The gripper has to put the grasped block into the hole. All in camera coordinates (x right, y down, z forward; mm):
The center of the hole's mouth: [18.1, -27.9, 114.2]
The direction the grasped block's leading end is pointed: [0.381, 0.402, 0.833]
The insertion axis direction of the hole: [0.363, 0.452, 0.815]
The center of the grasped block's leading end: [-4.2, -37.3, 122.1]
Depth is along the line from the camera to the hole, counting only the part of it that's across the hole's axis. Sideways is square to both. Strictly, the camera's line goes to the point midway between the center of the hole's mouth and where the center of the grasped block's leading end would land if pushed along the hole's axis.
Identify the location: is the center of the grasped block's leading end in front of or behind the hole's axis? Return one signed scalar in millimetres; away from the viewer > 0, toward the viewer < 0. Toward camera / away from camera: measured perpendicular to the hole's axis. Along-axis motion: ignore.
17.6
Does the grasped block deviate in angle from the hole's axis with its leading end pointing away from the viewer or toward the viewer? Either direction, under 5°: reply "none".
none
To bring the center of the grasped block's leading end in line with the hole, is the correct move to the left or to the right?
right
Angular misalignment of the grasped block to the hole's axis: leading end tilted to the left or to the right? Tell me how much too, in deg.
2° right
